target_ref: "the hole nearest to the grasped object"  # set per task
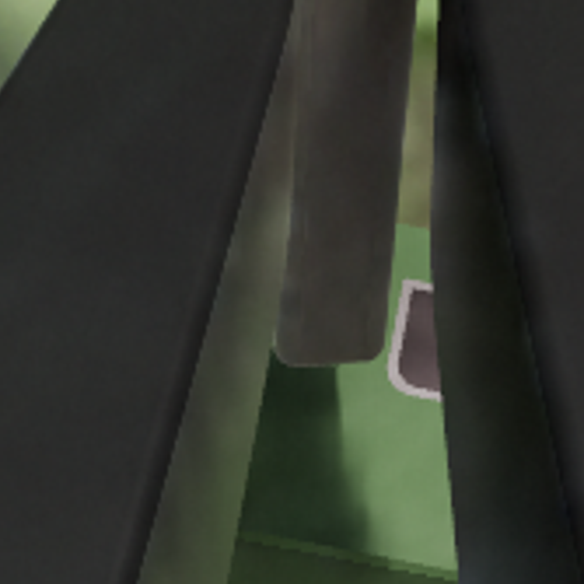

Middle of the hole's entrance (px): (459, 346)
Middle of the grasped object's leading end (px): (326, 326)
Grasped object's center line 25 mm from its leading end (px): (343, 39)
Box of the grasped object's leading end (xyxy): [266, 276, 386, 377]
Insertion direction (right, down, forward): [-0.14, 0.61, 0.78]
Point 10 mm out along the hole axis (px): (483, 252)
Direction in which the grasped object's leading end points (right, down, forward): [-0.09, 0.62, 0.78]
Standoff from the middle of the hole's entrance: 8.4 mm
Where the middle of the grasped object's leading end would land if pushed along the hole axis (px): (313, 403)

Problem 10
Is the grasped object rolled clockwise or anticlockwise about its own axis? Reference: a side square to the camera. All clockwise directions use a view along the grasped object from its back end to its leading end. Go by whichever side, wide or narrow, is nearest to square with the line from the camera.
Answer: Anticlockwise

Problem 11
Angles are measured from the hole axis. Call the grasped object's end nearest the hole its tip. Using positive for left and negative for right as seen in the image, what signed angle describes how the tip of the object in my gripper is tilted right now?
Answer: -3°

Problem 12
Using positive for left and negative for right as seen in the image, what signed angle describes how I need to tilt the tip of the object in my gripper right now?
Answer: 3°

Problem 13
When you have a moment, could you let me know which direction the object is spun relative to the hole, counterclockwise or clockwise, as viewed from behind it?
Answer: Counterclockwise

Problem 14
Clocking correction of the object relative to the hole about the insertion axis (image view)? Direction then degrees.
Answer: CW 15 deg

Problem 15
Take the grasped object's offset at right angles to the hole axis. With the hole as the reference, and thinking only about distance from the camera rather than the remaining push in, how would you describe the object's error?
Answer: Closer to the camera than the target
